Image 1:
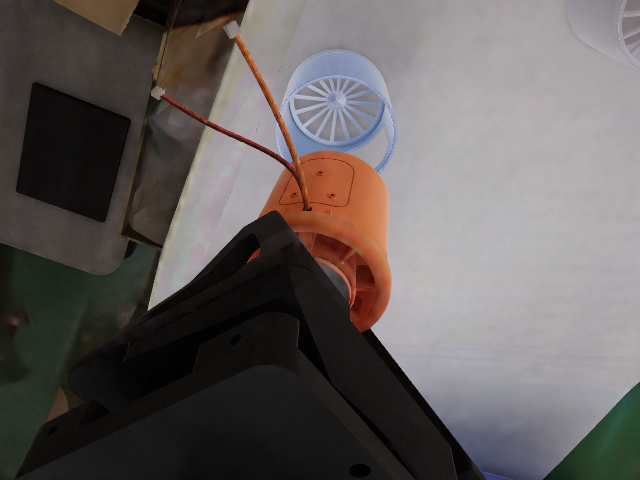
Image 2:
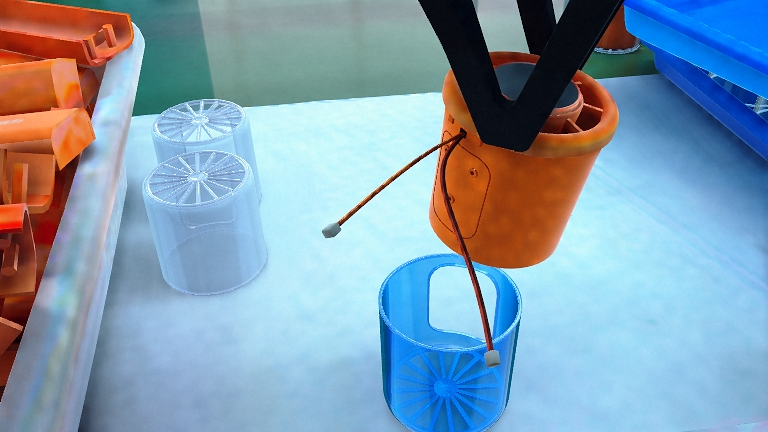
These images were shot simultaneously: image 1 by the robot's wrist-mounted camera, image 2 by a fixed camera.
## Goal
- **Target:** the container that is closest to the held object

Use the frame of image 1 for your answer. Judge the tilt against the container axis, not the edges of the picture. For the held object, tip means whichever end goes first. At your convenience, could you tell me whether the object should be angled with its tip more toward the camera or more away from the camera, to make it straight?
Away
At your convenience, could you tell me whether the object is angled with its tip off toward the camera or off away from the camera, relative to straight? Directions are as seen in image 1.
Toward
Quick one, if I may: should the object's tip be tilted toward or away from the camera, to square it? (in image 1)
Away
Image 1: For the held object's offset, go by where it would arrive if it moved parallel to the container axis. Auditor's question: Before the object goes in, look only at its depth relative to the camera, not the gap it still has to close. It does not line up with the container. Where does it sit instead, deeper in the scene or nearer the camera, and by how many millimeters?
Deeper in the scene, 17.7 mm
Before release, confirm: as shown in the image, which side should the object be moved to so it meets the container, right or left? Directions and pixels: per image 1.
Right
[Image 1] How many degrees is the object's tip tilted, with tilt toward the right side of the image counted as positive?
7.3°
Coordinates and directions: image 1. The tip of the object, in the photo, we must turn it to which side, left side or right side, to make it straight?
left
